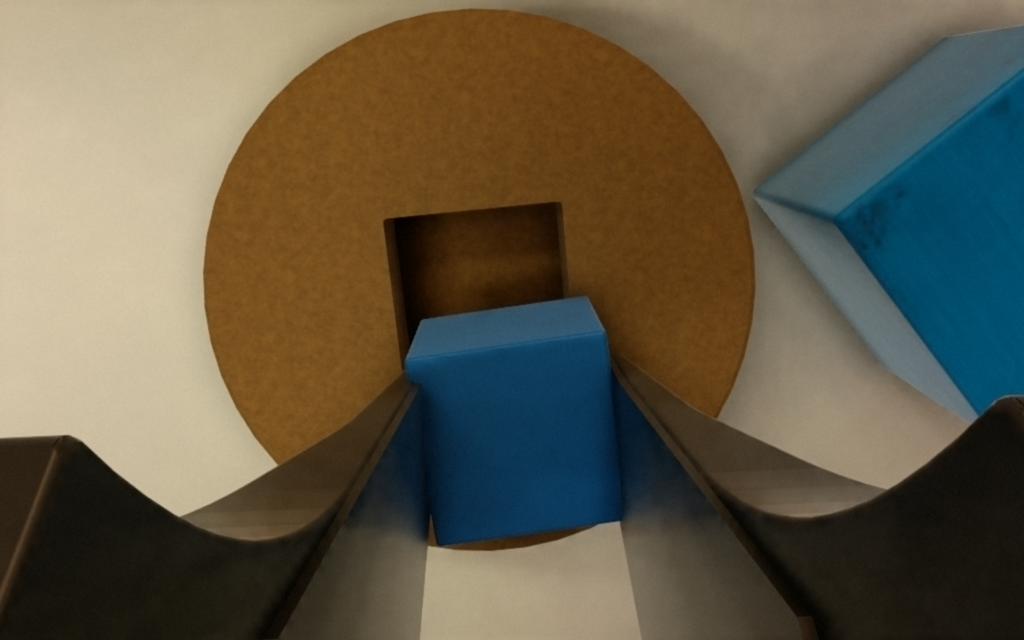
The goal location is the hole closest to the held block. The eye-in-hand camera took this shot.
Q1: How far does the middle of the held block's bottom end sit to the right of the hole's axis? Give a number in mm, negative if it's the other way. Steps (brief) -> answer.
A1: Leading end at [515, 388], hole at [481, 298]
Gap along the axis ≈ 0.6 mm
Pushed straight in, it lands at [515, 387]
Its miss has a component of 34.0 px to the right
Scale that way ≈ 5.73 px/mm
Offset = 34.0 / 5.73 = 5.9 mm
=> 5.9
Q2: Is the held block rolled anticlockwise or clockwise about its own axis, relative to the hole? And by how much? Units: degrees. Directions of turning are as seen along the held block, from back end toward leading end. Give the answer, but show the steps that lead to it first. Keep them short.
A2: Across its leading end, its midline runs from [433, 399] to [598, 376]
Matched to the hole, that would run from [433, 396] to [598, 380]
So it's rolled about 3° anticlockwise
=> 3° anticlockwise
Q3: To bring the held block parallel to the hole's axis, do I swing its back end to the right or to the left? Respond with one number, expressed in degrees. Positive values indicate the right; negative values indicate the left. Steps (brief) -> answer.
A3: Leading end at [515, 388]
20 mm back along its center line: [518, 424]
If it were straight, that would be at [519, 425]
The difference has a component of 1.7 px to the left
At about 6.45 px/mm, that's 1.7 / 6.45 = 0.3 mm
Its back end leans asin(0.3 / 20) = 1° that way, so its leading end points to the right
=> 1
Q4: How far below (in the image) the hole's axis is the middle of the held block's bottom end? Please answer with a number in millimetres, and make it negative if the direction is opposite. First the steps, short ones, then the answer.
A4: Leading end at [515, 388], hole at [481, 298]
Gap along the axis ≈ 0.6 mm
Pushed straight in, it lands at [515, 387]
Its miss has a component of 89.3 px toward the bottom of the picture
Scale that way ≈ 5.55 px/mm
Offset = 89.3 / 5.55 = 16.1 mm
=> 16.1
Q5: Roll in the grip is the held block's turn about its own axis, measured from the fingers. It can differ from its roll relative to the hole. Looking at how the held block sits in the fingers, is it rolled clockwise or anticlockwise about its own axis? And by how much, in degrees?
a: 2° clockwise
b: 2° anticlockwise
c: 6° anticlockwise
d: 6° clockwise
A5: c
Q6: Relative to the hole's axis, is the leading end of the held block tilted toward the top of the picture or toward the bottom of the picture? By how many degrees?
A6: 1° down
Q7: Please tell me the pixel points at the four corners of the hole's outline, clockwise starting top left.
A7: [382, 218], [561, 201], [576, 374], [404, 391]
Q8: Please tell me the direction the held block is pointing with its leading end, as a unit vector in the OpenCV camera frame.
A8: [-0.01, -0.21, 0.98]
